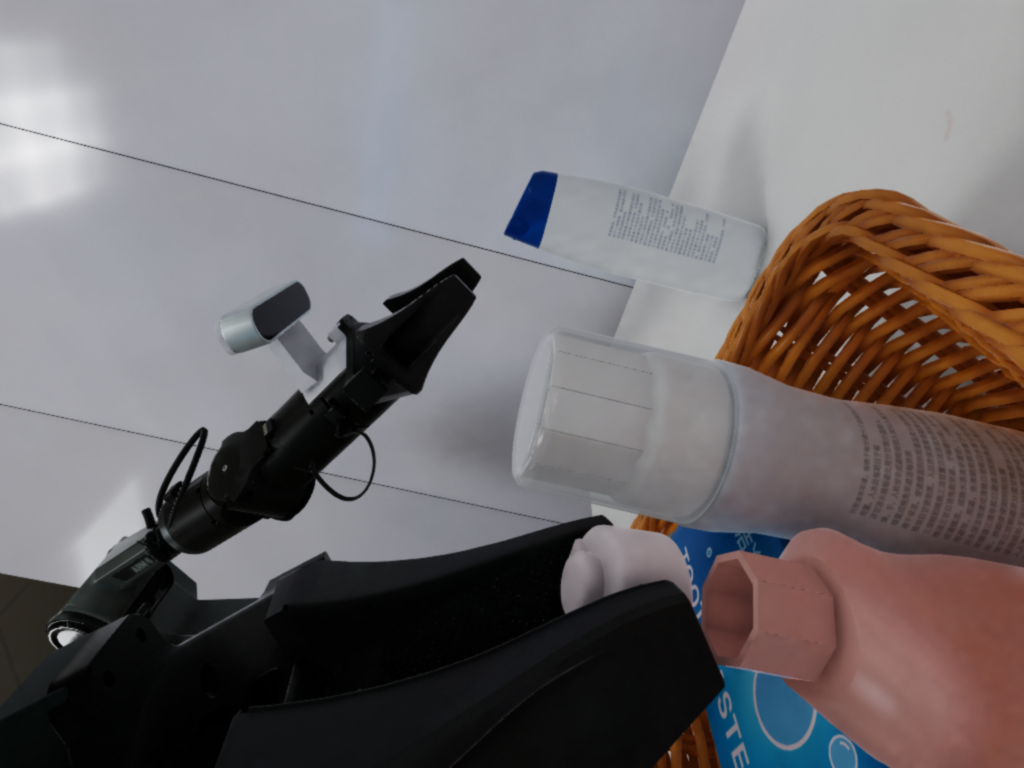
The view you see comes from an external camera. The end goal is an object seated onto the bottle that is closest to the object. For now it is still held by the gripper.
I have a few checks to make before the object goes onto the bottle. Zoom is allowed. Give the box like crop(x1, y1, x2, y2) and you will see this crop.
crop(500, 480, 770, 750)
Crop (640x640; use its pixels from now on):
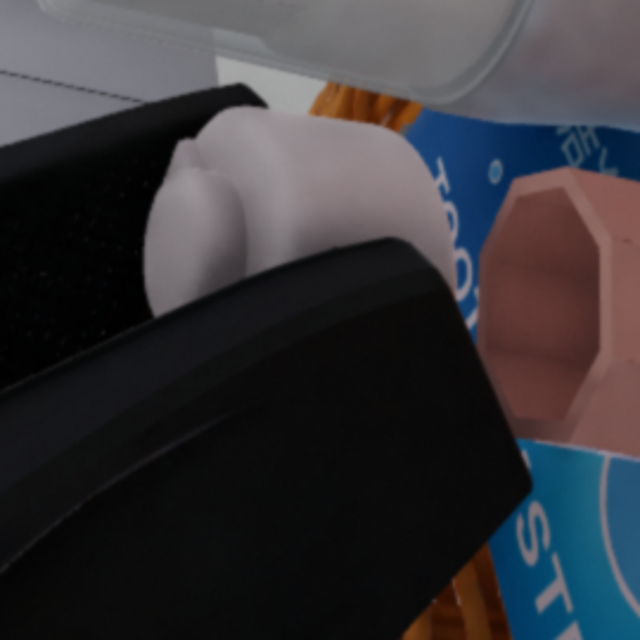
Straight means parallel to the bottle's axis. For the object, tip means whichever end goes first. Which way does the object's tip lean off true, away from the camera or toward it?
Away
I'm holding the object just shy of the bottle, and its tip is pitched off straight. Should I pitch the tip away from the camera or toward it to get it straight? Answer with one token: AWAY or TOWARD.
TOWARD
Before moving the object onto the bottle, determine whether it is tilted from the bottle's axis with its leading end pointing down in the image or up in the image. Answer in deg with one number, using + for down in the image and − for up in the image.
-4
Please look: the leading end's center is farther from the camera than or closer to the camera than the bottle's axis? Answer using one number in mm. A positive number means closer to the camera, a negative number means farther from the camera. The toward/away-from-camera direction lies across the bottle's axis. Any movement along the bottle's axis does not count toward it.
-14.3
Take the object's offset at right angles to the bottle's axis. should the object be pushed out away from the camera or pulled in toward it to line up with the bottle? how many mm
pulled in toward the camera, 14.3 mm
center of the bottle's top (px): (538, 303)
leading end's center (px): (375, 281)
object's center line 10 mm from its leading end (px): (267, 268)
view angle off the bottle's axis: 61°
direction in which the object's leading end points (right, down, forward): [0.95, 0.19, 0.24]
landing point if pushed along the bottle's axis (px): (449, 296)
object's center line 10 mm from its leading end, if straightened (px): (262, 258)
